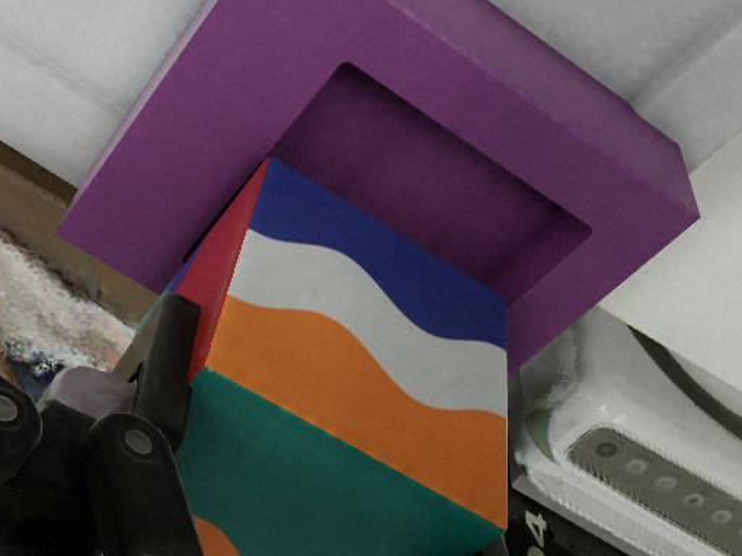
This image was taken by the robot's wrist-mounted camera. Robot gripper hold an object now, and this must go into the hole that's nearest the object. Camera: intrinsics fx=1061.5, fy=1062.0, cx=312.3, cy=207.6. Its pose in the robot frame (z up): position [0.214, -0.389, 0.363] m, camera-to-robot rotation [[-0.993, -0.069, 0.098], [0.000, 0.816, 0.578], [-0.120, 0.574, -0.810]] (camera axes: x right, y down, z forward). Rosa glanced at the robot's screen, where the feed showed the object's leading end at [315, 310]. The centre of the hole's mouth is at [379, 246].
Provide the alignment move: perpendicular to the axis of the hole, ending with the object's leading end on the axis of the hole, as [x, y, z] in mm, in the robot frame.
[-12.3, -10.5, 0.0]
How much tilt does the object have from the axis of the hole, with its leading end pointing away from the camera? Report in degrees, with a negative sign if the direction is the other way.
-1
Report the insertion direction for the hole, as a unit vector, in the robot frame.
[0.00, 0.00, -1.00]
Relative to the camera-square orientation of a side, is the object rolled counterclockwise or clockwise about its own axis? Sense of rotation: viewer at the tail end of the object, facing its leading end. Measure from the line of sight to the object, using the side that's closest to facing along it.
Clockwise
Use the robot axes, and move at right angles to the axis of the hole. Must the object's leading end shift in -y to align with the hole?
Yes
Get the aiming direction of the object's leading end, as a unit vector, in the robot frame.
[-0.02, -0.02, -1.00]
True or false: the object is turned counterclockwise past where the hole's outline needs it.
True
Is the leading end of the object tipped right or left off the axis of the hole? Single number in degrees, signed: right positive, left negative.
+1
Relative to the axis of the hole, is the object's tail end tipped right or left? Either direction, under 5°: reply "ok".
ok
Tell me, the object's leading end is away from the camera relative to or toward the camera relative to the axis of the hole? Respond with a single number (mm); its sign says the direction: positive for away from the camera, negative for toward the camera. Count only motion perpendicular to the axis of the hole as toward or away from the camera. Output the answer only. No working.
+11.6
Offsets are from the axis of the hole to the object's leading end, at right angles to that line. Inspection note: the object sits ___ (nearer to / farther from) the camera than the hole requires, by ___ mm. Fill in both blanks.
Farther from, 11.6 mm
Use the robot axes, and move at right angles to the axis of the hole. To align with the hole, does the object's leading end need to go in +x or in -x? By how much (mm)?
12.3 mm -x
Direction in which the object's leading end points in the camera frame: [0.14, -0.59, 0.79]
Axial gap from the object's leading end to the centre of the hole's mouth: 9.8 mm
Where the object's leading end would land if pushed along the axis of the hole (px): [320, 281]
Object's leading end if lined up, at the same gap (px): [375, 275]
